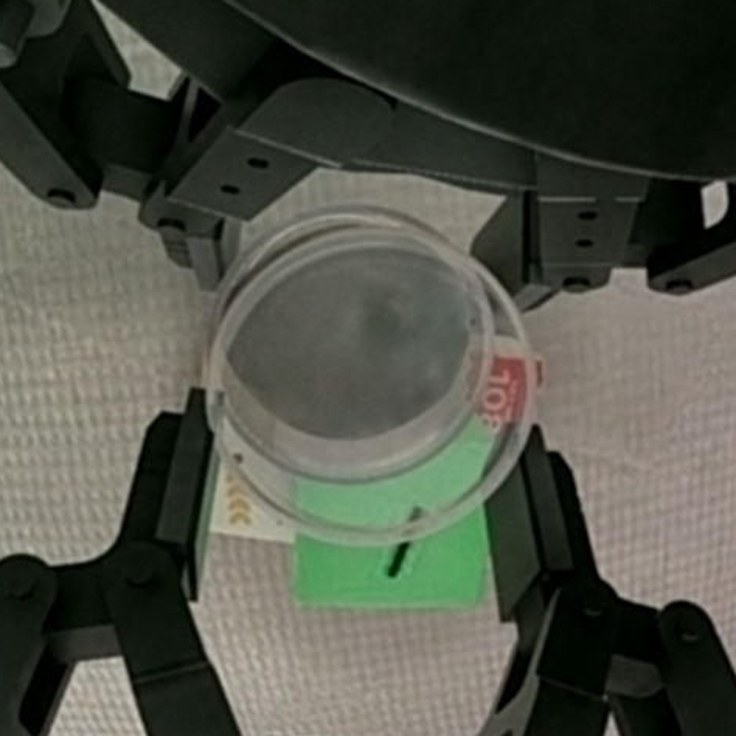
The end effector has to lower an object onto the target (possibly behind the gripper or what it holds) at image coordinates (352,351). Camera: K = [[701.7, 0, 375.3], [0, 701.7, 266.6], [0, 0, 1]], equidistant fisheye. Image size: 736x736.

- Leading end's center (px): (372, 390)
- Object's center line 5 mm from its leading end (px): (375, 398)
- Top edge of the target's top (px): (351, 202)
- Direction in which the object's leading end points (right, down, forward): [-0.12, -0.15, 0.98]
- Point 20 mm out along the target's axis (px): (360, 378)

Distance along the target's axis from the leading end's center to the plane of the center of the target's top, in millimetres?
Unclear when looking along the axis: probably 0 to 15 mm. A side view would help.
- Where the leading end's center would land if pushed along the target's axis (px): (369, 380)

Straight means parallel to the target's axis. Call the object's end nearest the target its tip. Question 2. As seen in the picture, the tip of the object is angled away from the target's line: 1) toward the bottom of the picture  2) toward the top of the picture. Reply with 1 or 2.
2

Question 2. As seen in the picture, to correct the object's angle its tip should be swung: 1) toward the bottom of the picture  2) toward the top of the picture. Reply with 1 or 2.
1

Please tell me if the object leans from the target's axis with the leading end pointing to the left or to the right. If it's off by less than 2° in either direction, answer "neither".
neither

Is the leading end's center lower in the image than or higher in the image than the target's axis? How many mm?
Lower, 5.9 mm
